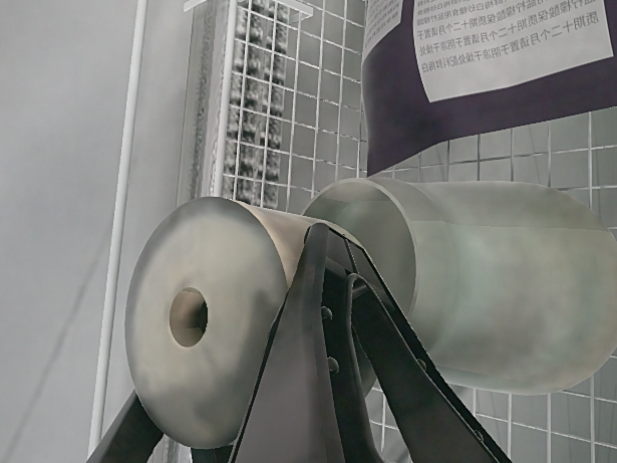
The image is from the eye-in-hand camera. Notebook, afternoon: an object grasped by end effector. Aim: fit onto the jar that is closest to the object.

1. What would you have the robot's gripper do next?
Swing the object's rear end 9.8° away from the camera, pivoting on its leading end. Move the object 12.3 mm up in the image and 7.7 mm toward the camera. Then slide it straight on.
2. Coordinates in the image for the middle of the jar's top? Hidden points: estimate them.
[343, 270]
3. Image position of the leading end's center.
[300, 319]
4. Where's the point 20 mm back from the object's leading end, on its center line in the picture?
[243, 318]
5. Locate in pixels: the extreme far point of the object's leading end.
[230, 312]
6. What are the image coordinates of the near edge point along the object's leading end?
[388, 327]
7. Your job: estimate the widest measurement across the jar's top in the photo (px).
192
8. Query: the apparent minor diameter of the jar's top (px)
134
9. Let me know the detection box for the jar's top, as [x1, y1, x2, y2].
[284, 176, 418, 368]
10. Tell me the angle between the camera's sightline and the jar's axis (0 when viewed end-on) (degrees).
45.8
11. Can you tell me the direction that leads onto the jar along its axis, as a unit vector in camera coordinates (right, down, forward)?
[0.79, 0.15, 0.59]
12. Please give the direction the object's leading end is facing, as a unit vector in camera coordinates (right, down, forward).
[0.68, 0.18, 0.72]
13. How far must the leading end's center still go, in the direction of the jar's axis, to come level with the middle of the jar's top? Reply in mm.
6.5 mm
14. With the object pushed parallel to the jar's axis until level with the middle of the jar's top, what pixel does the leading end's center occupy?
[320, 319]
